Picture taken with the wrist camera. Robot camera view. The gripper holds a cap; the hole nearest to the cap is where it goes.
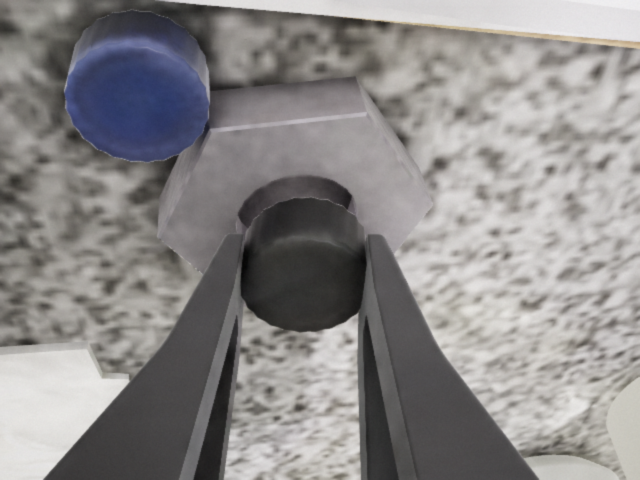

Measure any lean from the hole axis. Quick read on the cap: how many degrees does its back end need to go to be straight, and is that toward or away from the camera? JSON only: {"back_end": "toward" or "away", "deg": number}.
{"back_end": "away", "deg": 7}
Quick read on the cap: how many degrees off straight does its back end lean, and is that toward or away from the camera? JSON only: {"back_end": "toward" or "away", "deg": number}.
{"back_end": "toward", "deg": 7}
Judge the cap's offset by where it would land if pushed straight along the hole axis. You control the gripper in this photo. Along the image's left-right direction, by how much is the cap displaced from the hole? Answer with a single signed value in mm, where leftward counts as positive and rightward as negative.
-1.0 mm
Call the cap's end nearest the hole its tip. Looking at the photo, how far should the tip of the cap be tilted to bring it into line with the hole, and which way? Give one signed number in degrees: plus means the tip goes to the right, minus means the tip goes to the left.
-7°
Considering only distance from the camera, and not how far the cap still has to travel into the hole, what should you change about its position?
Move it farther from the camera
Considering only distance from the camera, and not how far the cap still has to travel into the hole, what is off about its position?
It is too close to the camera
